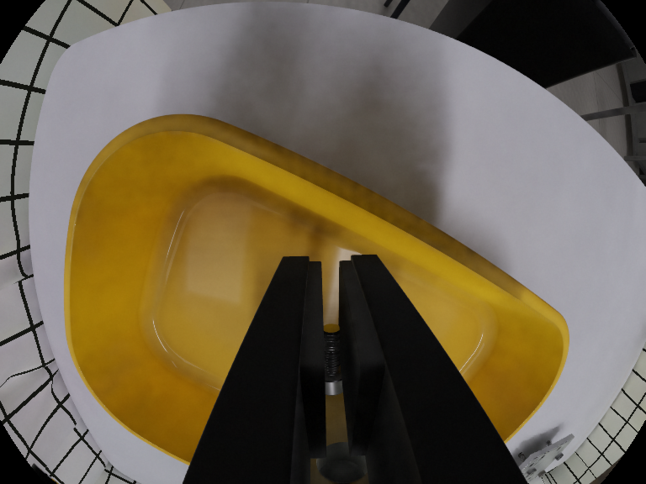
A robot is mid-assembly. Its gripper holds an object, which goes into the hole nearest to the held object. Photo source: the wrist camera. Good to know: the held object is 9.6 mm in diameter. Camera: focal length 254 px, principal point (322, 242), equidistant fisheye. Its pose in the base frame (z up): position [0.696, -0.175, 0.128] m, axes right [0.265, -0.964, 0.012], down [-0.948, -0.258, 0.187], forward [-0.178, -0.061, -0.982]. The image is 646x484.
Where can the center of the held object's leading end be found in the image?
(331, 385)
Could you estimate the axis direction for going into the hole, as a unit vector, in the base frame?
[-0.97, -0.26, 0.00]
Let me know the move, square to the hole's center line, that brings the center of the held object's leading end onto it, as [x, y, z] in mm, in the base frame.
[0.8, -3.1, 17.4]
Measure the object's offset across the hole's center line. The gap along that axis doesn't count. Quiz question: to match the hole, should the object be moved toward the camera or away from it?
Toward it
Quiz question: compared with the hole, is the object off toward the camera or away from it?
Away from it
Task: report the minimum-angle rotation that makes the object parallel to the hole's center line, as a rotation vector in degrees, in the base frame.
[0, 0, -1]
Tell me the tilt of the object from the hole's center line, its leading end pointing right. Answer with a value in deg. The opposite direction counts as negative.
+1
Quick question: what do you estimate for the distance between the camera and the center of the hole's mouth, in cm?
8.3 cm
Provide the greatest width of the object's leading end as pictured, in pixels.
32 px
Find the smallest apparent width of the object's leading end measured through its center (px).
21 px
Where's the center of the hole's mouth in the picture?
(343, 461)
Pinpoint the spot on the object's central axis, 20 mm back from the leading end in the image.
(331, 330)
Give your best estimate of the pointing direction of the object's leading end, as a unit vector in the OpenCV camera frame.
[0.02, 0.98, 0.18]
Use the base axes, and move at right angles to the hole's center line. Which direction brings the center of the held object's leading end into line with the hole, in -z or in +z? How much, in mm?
+z, 17.4 mm
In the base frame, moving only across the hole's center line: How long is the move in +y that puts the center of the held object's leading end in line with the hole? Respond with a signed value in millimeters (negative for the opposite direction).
-3.1
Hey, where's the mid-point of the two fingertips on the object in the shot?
(330, 306)
